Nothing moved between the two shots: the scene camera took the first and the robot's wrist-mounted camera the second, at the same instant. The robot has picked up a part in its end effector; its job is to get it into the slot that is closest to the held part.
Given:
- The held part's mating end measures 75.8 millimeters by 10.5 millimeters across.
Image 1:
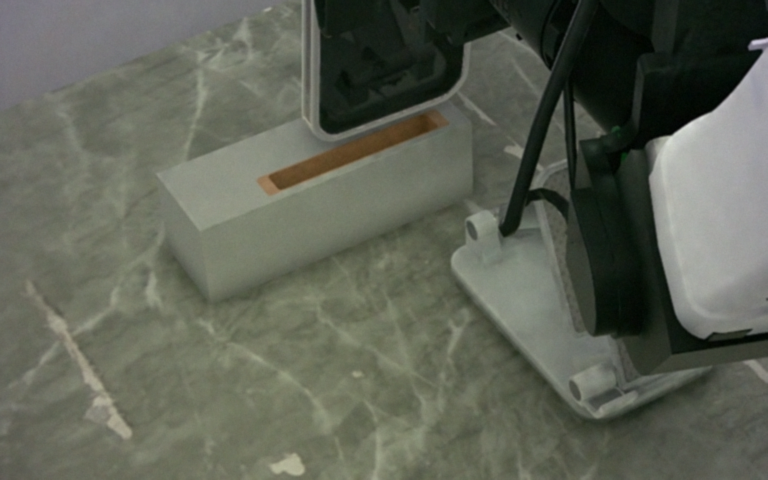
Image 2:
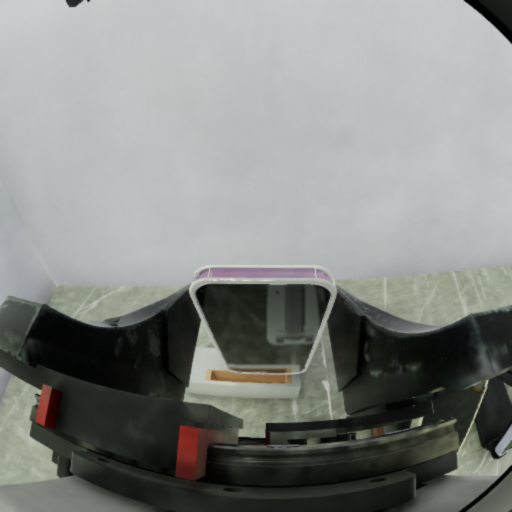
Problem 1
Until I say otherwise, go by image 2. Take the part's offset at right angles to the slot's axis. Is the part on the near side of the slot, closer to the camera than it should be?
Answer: No
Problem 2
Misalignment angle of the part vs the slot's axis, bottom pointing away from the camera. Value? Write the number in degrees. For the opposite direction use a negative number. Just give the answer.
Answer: 6.1
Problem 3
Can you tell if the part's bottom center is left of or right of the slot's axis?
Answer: right
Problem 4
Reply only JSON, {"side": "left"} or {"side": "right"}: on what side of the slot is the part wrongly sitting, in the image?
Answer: {"side": "right"}
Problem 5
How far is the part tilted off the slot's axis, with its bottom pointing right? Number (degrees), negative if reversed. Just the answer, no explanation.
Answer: -0.5
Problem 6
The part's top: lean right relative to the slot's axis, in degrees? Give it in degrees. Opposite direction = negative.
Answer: 0.5
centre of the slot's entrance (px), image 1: (354, 151)
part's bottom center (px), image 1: (384, 115)
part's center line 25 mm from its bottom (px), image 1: (387, 70)
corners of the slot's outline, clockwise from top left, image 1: (267, 175), (425, 113), (439, 127), (279, 190)
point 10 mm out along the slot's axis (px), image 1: (352, 132)
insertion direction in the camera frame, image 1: [0.04, 0.74, 0.67]
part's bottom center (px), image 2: (266, 369)
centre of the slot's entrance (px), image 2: (248, 377)
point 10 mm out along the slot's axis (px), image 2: (247, 373)
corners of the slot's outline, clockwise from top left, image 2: (211, 370), (286, 372), (286, 382), (210, 380)
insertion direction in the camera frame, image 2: [0.08, 0.75, 0.65]
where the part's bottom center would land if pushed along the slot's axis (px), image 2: (266, 372)
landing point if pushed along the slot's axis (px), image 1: (385, 129)
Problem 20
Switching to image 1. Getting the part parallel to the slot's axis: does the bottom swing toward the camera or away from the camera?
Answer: toward
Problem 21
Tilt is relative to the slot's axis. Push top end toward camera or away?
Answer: away
